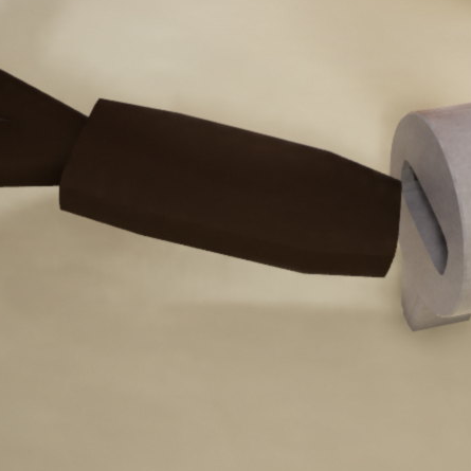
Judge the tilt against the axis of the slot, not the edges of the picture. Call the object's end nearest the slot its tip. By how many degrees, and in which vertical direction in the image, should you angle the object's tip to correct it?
22° up
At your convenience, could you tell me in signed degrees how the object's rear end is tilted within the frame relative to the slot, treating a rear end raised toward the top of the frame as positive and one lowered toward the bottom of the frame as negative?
+22°
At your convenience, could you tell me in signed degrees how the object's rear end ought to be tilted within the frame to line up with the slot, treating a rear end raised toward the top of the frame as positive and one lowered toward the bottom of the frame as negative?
-22°
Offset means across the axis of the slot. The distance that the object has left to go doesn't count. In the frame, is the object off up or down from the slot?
down
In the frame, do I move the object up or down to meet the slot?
up
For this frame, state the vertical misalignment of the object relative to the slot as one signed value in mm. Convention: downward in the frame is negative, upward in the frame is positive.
-1.8 mm
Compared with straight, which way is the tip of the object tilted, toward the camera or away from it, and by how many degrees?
Toward the camera, 4°
